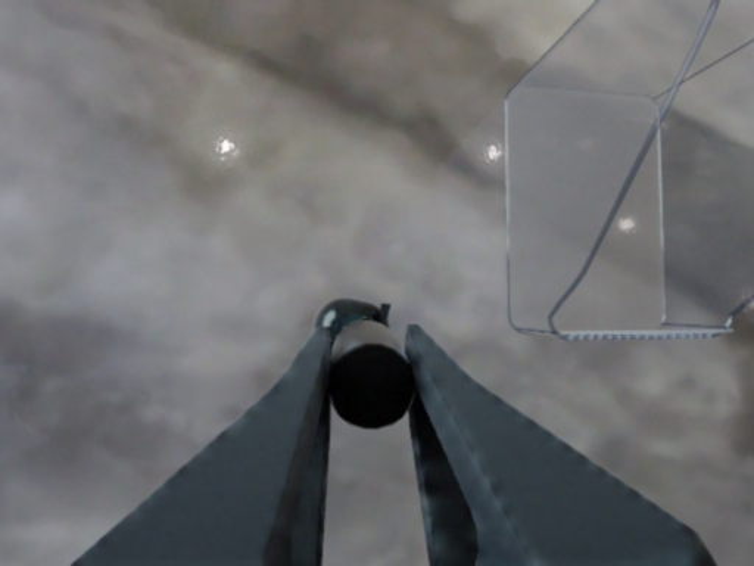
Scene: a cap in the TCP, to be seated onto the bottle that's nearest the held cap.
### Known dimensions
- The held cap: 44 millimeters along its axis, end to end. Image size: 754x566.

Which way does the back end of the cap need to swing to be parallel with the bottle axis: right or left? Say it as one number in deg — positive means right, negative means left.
6

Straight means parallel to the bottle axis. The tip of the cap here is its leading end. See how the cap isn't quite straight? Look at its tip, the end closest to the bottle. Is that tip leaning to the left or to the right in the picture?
Right

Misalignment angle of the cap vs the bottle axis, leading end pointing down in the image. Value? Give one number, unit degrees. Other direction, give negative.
-3

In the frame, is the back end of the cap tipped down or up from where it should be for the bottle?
down

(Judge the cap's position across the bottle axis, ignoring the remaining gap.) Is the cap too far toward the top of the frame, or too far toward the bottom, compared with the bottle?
Too far toward the bottom

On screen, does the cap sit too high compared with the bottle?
No

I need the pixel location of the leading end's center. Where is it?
(366, 353)

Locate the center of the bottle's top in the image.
(369, 342)

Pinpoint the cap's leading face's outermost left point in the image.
(332, 353)

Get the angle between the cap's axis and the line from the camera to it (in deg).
9

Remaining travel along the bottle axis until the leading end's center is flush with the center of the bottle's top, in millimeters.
Unclear from nearly end-on: probably 0 to 7 mm. A look from the side would settle it.

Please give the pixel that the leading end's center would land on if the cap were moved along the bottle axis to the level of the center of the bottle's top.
(364, 352)

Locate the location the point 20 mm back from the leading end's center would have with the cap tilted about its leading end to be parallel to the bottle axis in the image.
(376, 361)

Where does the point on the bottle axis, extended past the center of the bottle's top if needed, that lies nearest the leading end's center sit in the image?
(370, 343)

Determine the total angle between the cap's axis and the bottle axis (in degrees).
6
